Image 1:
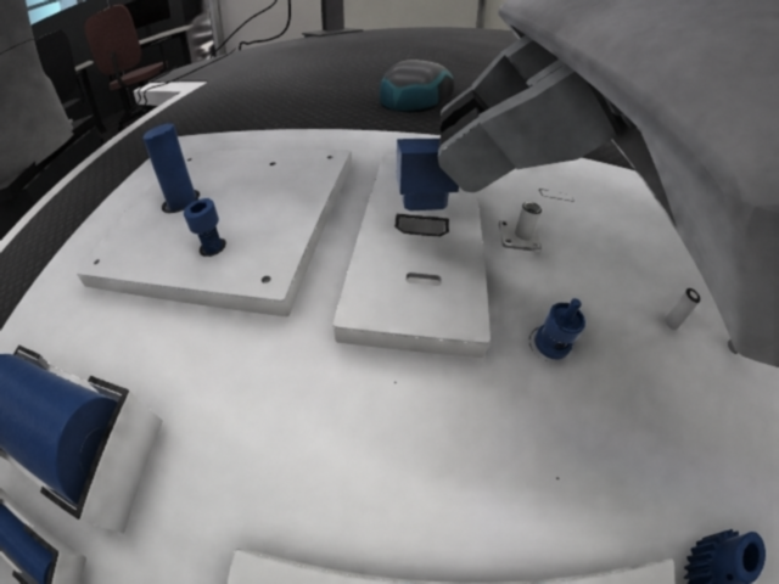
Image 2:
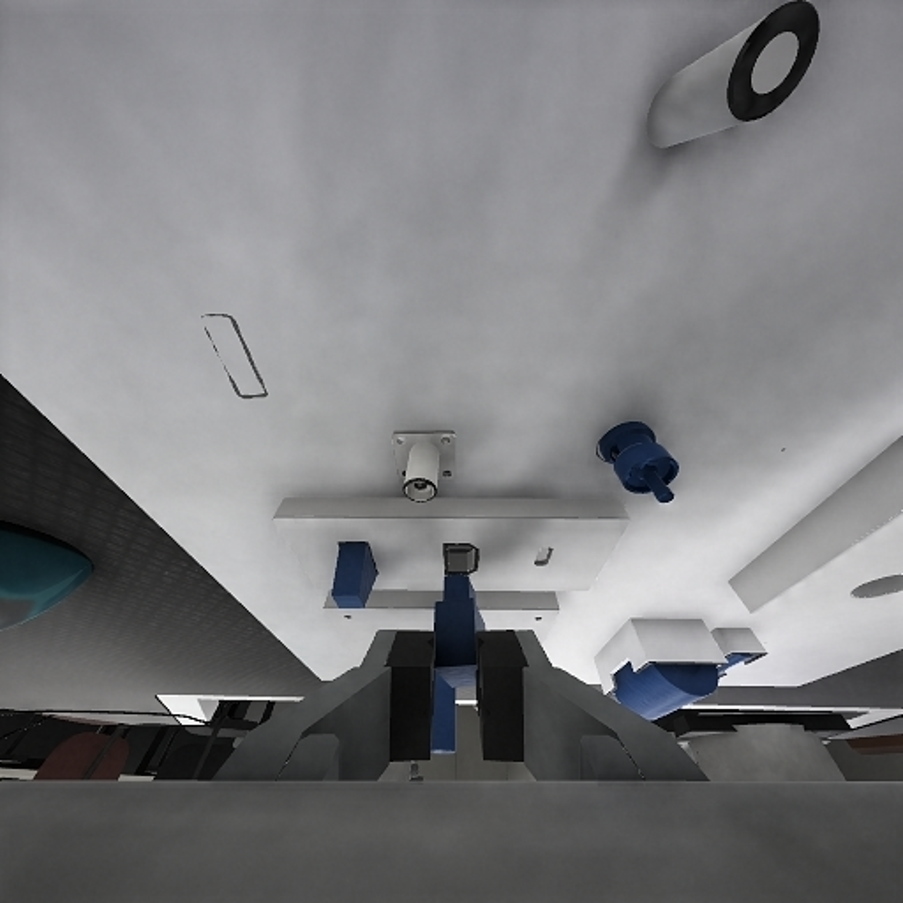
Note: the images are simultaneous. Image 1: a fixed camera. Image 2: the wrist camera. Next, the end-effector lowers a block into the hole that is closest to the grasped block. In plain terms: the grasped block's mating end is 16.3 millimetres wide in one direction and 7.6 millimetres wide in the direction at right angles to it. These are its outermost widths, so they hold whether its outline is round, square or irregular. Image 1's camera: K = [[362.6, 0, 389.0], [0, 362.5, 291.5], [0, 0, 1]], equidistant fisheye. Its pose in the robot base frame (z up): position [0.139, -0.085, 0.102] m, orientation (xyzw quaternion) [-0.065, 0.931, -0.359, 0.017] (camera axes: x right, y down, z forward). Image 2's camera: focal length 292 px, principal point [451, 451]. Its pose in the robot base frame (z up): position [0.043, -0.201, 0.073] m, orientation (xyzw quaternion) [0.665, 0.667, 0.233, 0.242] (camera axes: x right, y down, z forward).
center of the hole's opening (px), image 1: [422, 225]
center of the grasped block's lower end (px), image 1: [425, 204]
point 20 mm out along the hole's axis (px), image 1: [426, 181]
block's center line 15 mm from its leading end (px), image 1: [427, 169]
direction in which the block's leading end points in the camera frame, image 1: [0.00, 0.66, 0.75]
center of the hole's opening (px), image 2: [461, 560]
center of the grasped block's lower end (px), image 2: [460, 586]
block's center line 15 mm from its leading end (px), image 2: [462, 636]
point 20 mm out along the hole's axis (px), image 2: [462, 619]
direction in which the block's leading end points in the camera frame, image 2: [0.00, -0.64, 0.77]
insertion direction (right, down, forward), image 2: [0.01, -0.63, 0.77]
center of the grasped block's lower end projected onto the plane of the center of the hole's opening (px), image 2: [460, 559]
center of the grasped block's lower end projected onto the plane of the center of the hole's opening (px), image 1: [423, 224]
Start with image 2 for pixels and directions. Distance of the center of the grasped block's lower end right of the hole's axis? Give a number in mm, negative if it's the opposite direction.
0
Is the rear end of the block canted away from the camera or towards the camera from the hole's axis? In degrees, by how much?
1 deg away
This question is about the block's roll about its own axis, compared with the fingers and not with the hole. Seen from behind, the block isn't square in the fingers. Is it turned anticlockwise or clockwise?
anticlockwise
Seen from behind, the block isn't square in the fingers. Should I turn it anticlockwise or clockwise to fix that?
clockwise
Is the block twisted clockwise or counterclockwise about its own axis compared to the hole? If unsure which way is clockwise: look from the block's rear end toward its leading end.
counterclockwise
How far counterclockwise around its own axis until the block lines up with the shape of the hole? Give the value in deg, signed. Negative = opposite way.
-14
